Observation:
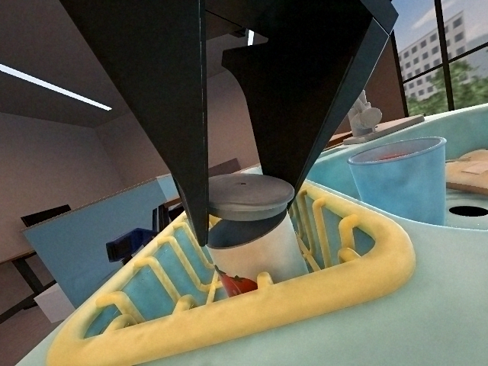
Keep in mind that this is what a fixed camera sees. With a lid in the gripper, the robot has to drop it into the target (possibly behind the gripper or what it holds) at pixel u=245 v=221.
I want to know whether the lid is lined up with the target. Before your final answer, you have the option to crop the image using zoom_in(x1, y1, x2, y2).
zoom_in(170, 90, 340, 260)
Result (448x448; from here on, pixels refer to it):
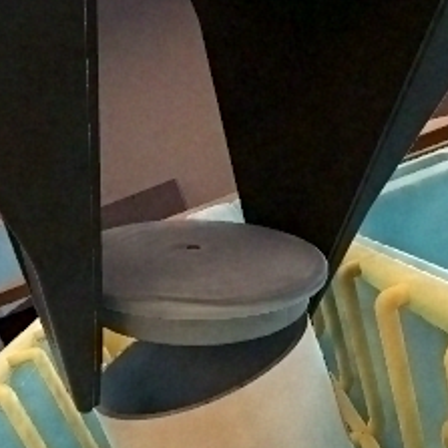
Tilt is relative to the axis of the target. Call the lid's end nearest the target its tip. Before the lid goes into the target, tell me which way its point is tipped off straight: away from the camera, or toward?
Away
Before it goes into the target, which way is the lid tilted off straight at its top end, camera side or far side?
Camera side
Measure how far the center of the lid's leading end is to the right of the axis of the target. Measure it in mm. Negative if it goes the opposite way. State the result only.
3.4
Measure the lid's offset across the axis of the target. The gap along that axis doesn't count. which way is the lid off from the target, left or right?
right
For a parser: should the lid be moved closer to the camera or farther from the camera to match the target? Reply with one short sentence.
It should be moved farther from the camera.
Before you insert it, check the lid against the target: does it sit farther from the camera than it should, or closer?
Closer
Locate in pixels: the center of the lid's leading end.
[193, 286]
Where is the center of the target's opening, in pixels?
[197, 345]
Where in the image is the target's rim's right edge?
[295, 305]
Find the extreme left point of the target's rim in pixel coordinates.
[96, 387]
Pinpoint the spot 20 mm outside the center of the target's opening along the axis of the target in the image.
[160, 252]
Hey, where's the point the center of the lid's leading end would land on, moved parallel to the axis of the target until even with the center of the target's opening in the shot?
[216, 345]
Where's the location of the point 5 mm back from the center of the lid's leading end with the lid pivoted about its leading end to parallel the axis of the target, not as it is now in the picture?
[183, 261]
